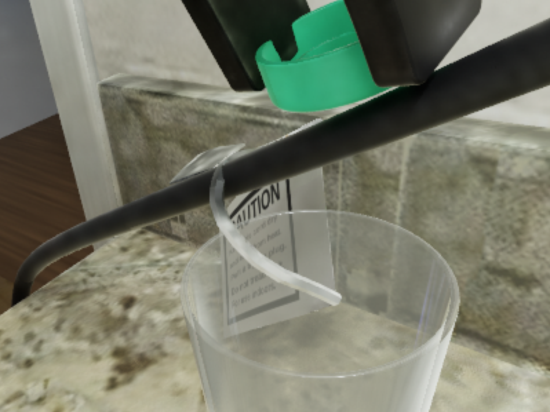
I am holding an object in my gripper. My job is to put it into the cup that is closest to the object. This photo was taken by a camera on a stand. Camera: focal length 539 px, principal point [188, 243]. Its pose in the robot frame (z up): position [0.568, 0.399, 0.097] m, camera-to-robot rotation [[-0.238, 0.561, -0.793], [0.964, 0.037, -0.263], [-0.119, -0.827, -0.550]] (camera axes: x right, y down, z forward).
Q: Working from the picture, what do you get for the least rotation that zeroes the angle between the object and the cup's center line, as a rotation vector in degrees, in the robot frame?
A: [-17, -4, 0]

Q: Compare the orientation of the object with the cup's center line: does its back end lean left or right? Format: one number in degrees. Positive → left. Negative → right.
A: +16.8

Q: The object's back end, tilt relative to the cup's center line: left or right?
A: Left

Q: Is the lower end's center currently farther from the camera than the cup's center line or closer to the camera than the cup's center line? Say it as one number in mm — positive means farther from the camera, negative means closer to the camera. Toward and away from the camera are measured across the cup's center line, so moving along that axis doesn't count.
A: +15.8

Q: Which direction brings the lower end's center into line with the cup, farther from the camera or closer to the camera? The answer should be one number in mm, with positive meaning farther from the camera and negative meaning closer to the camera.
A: -15.8

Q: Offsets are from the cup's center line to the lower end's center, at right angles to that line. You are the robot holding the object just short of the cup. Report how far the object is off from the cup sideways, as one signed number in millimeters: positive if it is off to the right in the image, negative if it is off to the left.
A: +5.9 mm

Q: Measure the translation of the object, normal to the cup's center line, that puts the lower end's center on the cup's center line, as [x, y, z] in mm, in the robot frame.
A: [15.9, -5.7, 0.0]

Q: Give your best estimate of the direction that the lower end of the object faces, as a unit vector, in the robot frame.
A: [-0.06, 0.29, -0.96]

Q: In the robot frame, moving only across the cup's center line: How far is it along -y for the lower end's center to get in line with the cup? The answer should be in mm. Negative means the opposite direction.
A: +5.7

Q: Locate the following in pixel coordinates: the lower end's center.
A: [350, 72]

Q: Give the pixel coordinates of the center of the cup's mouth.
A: [312, 276]

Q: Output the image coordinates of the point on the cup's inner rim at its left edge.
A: [189, 271]

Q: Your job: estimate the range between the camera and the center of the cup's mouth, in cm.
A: 11.0 cm

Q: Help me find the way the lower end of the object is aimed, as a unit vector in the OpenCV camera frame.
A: [0.41, 0.77, 0.50]

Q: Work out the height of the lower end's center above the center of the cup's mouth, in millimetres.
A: 35.2 mm

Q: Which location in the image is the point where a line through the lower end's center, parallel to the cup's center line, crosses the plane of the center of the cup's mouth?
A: [343, 233]
